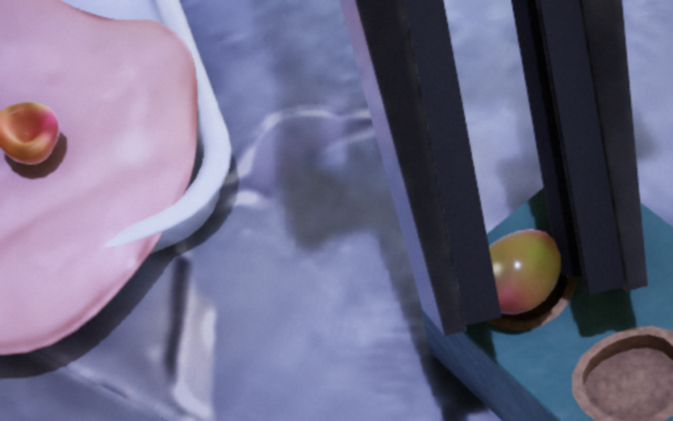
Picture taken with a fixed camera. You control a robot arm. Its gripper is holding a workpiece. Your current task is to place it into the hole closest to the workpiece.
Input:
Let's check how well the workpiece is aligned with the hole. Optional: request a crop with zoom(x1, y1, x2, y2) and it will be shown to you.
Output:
zoom(420, 230, 610, 420)
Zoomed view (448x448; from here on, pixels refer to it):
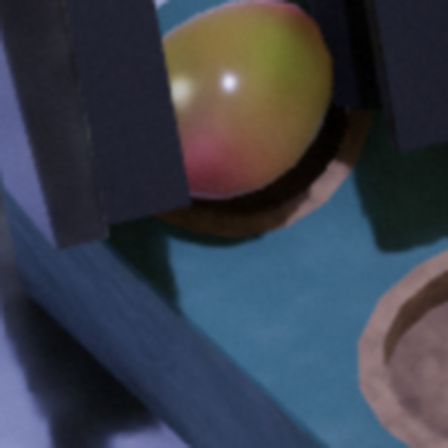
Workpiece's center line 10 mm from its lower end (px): (214, 58)
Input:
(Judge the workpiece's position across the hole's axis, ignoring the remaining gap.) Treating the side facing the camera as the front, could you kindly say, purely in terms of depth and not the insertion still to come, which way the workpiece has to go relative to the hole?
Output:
Toward the back
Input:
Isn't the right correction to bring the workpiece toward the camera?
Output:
No
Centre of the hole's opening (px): (242, 118)
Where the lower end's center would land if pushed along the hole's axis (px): (237, 166)
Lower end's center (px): (232, 105)
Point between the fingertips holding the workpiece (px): (258, 133)
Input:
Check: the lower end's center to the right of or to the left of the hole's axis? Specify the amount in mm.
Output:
Left, 0.8 mm
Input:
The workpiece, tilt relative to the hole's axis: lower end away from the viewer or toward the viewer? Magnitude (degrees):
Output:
Away, 5.9°
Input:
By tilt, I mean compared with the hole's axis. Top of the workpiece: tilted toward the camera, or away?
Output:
Toward
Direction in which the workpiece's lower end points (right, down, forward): [0.29, 0.46, 0.84]
